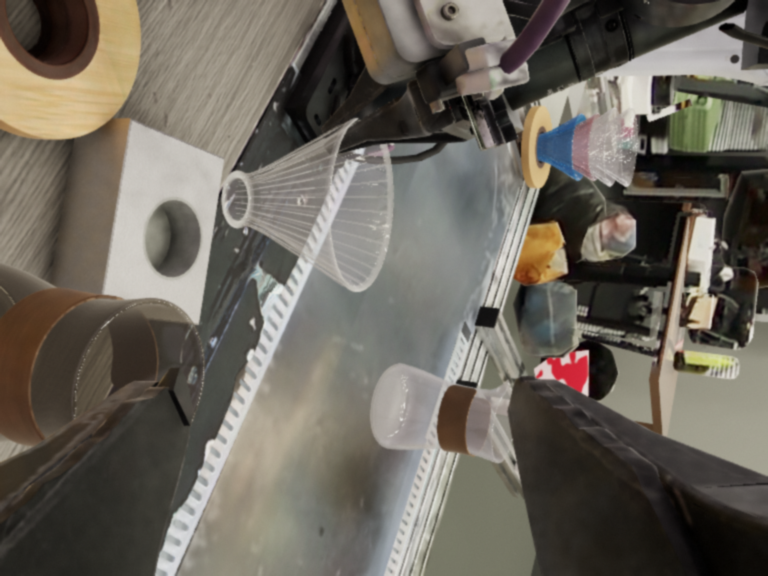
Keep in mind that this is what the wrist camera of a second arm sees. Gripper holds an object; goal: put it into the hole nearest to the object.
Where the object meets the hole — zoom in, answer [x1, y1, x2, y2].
[20, 50, 390, 420]
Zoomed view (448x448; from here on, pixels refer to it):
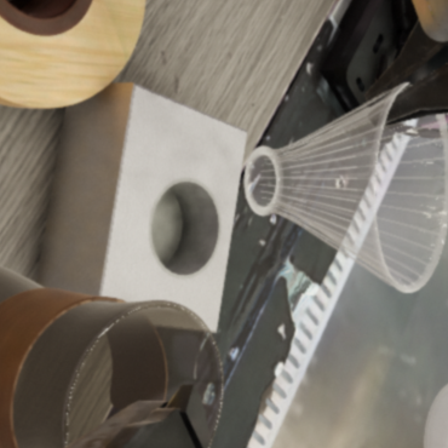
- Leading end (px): (261, 180)
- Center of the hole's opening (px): (186, 228)
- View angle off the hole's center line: 47°
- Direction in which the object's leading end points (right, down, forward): [-0.94, -0.07, 0.33]
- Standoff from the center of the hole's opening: 30.5 mm
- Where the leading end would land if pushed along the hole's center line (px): (213, 178)
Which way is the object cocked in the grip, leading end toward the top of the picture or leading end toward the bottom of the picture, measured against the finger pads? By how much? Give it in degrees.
Up, 23°
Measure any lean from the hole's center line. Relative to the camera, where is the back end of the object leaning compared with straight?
Away from the camera
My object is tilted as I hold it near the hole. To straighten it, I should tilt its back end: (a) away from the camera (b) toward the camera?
b
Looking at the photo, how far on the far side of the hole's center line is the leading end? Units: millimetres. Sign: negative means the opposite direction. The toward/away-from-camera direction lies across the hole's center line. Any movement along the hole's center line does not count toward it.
17.2
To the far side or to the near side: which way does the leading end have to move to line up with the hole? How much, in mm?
Near side, 17.2 mm
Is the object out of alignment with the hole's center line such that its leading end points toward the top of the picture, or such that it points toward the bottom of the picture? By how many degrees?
Down, 1°
